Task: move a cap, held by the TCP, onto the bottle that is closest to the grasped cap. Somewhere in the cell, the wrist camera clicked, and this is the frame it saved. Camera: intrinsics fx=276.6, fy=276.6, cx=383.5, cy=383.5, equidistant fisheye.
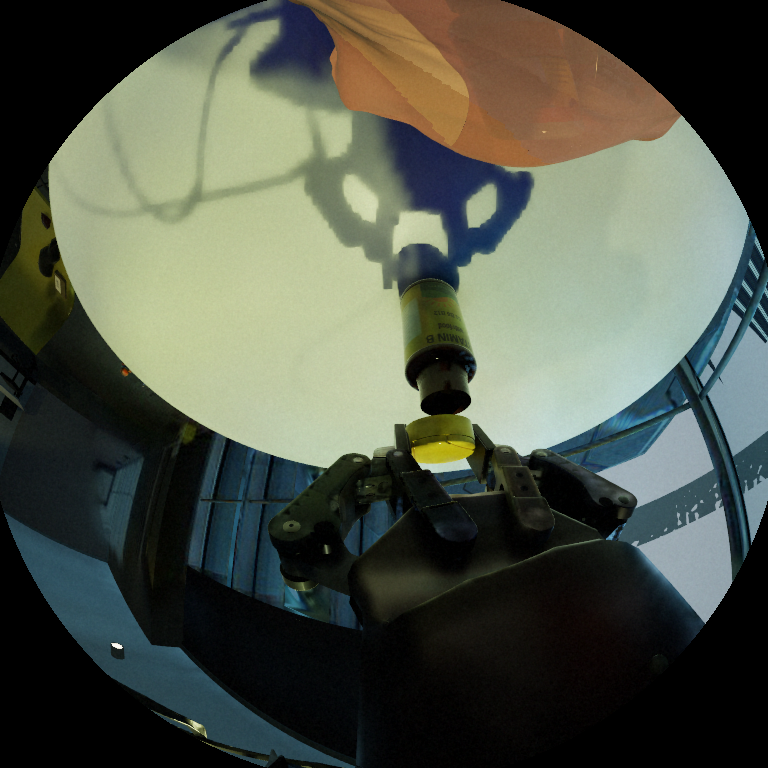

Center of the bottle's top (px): [445, 404]
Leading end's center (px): [438, 428]
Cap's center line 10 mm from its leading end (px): [440, 444]
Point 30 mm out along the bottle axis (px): [451, 448]
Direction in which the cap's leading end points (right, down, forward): [-0.01, -0.86, 0.51]
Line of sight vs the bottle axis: 59°
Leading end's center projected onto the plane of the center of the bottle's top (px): [435, 404]
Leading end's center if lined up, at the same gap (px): [449, 428]
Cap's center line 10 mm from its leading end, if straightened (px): [440, 443]
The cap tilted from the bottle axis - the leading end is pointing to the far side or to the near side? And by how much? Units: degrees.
Near side, 5°
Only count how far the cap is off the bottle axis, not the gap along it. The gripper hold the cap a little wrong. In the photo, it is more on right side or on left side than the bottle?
Left side
